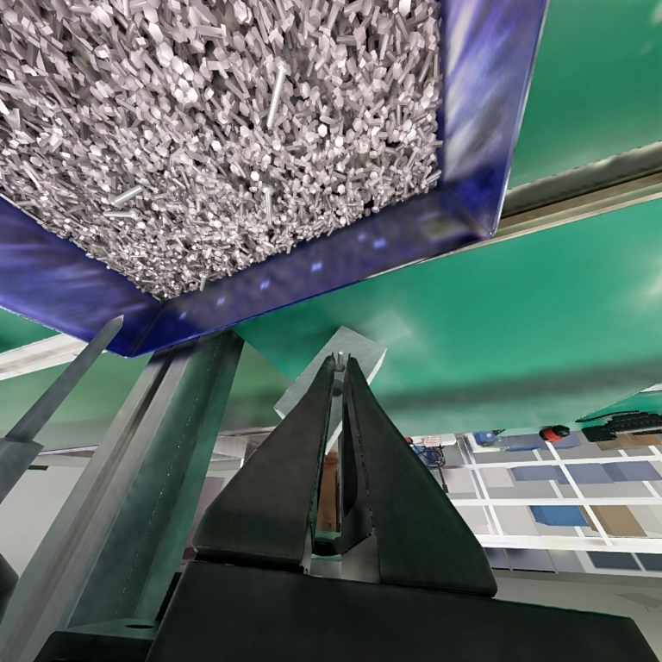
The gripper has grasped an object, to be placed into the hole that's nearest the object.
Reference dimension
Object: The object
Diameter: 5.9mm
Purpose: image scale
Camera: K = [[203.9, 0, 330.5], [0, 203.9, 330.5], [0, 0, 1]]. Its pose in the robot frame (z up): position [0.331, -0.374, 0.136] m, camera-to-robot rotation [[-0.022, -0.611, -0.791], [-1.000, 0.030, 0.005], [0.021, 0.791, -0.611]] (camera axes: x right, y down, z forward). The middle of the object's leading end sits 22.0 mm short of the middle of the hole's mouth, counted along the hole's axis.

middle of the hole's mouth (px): (335, 388)
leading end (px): (339, 369)
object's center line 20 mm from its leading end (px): (340, 350)
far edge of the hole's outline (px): (335, 380)
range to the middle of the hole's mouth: 13.4 cm
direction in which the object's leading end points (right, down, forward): [0.01, 0.60, 0.80]
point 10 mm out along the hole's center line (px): (335, 381)
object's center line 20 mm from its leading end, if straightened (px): (340, 350)
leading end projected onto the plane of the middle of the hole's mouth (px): (339, 385)

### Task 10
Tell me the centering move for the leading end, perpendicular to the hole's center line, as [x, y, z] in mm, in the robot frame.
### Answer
[0.0, 2.5, 1.6]

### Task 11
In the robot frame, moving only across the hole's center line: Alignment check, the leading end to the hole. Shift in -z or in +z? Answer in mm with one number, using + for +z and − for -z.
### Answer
1.6

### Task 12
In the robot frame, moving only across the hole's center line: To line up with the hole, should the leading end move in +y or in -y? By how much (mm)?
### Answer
+y, 2.5 mm

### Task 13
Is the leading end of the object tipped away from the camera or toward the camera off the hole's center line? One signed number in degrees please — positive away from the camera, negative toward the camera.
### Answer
0.5

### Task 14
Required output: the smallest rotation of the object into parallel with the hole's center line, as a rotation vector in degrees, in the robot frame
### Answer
[0, 1, 1]

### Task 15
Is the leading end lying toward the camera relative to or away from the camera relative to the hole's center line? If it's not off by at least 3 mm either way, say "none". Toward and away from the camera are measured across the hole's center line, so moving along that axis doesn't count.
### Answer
none

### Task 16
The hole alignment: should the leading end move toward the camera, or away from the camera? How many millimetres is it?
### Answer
toward, 1.7 mm
